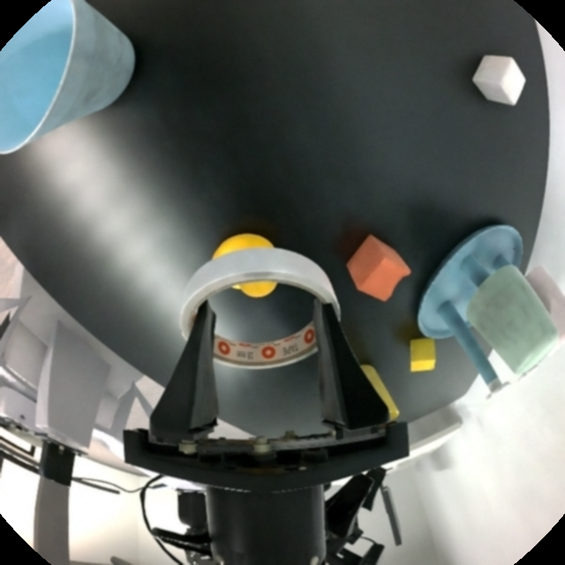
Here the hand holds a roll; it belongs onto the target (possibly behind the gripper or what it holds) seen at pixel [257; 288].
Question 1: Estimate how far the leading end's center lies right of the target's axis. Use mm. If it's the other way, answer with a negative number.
-0.2
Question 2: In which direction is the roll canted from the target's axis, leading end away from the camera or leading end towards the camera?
towards
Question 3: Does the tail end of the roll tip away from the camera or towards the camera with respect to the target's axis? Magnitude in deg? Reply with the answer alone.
5° away
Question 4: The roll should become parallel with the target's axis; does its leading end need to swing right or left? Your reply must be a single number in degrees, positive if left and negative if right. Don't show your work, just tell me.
0
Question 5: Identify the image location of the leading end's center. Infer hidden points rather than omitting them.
[259, 307]
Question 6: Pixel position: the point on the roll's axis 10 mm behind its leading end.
[260, 321]
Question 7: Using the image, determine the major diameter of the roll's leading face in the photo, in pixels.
148
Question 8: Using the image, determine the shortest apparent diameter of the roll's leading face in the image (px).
100
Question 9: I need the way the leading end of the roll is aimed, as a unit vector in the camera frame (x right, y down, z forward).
[-0.13, -0.69, 0.71]
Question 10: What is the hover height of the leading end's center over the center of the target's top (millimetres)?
17.8
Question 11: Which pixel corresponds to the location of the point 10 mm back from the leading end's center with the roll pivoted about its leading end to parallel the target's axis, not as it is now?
[260, 320]
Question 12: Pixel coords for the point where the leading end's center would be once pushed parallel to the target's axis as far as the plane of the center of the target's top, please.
[257, 288]
